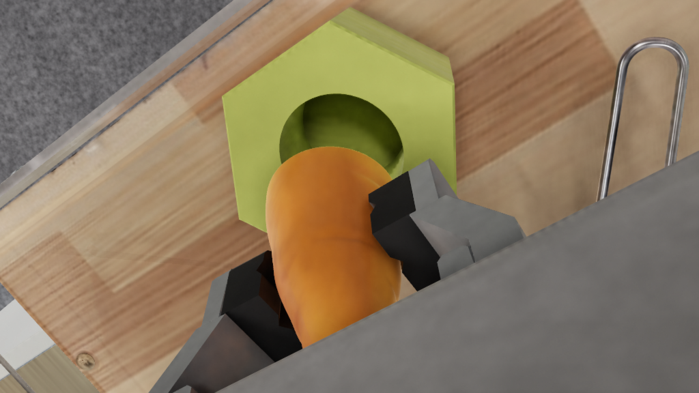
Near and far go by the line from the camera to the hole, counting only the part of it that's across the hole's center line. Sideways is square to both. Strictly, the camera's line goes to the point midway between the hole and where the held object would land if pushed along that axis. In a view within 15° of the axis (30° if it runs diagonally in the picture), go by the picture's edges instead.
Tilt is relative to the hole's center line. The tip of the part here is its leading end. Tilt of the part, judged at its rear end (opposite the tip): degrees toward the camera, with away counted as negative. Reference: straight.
-9°
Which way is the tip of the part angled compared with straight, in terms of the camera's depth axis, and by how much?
Toward the camera, 9°
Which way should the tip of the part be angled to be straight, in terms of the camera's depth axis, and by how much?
Away from the camera, 9°
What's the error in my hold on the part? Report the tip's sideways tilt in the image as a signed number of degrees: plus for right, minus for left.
-12°
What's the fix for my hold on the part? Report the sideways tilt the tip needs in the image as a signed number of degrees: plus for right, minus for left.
12°
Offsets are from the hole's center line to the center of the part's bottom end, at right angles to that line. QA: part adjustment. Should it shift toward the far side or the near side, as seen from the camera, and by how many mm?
Near side, 7.0 mm
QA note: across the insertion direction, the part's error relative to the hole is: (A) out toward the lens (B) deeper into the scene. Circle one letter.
B
